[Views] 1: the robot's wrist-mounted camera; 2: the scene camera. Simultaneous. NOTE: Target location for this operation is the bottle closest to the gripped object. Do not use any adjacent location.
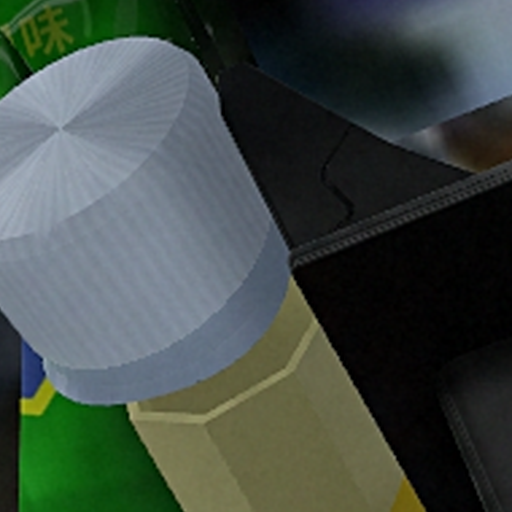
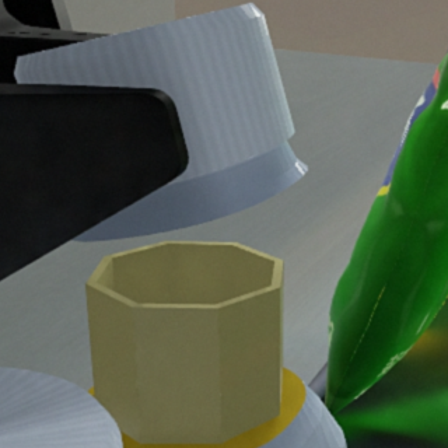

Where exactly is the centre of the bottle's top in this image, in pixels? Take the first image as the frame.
(220, 338)
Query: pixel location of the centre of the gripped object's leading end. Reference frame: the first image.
(161, 276)
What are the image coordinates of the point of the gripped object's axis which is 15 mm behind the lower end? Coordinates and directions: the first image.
(106, 195)
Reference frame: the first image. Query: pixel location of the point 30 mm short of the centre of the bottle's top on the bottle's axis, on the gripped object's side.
(109, 144)
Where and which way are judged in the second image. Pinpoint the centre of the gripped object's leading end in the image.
(191, 198)
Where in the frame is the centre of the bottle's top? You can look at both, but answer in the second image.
(189, 271)
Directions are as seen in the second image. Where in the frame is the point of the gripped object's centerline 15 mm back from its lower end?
(162, 104)
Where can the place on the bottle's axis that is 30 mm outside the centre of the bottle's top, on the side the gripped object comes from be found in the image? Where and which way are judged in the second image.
(183, 80)
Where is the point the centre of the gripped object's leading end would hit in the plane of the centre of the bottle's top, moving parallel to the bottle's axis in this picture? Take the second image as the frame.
(193, 265)
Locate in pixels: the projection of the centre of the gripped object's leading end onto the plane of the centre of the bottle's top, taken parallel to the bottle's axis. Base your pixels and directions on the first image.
(202, 347)
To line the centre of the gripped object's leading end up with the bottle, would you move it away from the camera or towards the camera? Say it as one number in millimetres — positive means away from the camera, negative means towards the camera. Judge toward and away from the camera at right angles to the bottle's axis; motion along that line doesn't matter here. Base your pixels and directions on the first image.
-0.4
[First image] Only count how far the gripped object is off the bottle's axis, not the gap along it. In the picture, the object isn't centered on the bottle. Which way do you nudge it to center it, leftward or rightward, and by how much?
Rightward, 2.6 mm
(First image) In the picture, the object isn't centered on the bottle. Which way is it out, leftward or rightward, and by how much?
Leftward, 2.6 mm
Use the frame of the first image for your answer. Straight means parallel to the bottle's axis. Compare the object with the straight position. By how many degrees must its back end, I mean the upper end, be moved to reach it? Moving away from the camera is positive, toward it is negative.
+15°
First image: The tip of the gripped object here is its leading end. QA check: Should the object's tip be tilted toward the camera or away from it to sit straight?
The tip should be tilted 15° toward the camera.
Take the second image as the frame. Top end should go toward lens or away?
toward
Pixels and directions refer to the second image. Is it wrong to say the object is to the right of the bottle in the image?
No
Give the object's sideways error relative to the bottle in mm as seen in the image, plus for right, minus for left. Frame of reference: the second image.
+0.7 mm
